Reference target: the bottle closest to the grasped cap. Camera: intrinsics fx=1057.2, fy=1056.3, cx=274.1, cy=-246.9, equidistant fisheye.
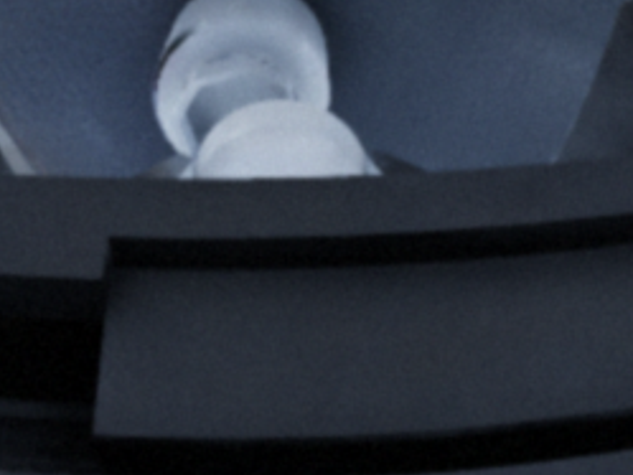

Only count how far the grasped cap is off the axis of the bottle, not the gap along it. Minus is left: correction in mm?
-8 mm
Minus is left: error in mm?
8 mm
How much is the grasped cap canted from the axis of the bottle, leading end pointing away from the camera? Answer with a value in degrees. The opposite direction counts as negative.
-1
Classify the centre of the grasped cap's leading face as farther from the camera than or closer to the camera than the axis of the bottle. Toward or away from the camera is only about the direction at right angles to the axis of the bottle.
farther
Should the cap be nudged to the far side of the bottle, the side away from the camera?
No
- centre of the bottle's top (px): [236, 128]
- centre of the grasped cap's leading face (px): [281, 175]
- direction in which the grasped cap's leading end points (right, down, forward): [0.00, -0.05, 1.00]
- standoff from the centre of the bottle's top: 13 mm
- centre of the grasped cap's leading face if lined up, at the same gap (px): [232, 160]
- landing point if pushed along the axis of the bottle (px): [281, 141]
